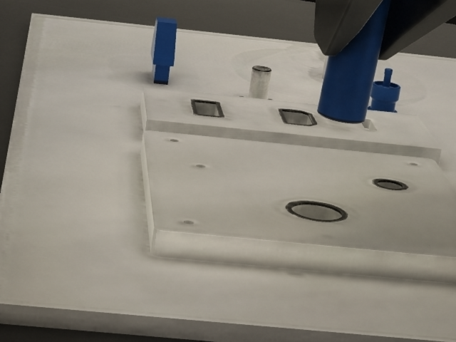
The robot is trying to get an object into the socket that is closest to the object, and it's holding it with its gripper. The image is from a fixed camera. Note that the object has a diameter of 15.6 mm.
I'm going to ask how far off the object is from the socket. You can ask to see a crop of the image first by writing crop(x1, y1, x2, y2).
crop(186, 30, 456, 300)
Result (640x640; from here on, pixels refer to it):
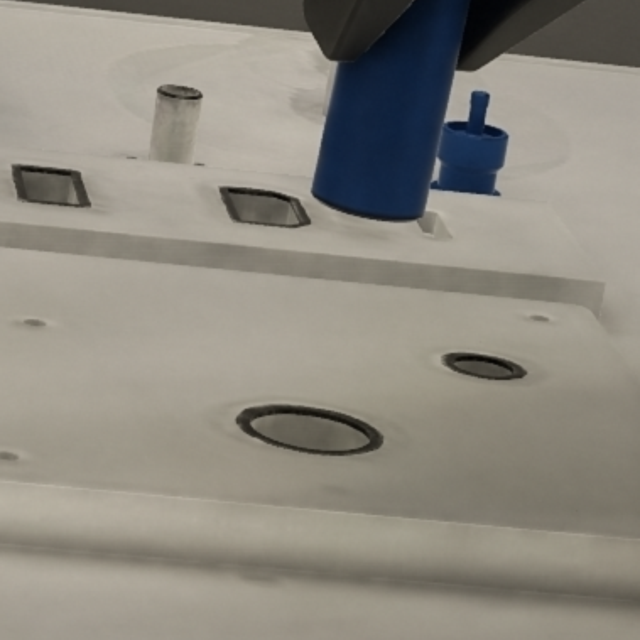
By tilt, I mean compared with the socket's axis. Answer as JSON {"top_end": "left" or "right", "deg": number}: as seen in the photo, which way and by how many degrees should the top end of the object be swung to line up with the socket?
{"top_end": "left", "deg": 3}
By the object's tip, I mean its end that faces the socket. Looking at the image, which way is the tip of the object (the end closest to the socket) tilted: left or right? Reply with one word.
left
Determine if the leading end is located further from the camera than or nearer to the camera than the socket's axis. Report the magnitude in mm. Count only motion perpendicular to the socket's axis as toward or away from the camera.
Nearer, 5.3 mm
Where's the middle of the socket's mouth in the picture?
x=310, y=429
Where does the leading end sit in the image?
x=366, y=206
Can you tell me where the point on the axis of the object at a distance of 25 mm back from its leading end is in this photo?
x=404, y=26
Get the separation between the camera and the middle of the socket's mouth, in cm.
51.7 cm
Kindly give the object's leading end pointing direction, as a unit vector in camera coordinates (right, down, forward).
[-0.18, 0.95, 0.27]
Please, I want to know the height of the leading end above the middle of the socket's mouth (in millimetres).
34.2 mm
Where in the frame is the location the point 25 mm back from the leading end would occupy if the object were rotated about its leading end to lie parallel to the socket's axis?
x=394, y=25
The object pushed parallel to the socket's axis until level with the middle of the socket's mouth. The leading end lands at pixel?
x=330, y=444
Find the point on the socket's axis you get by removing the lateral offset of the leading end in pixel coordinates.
x=346, y=193
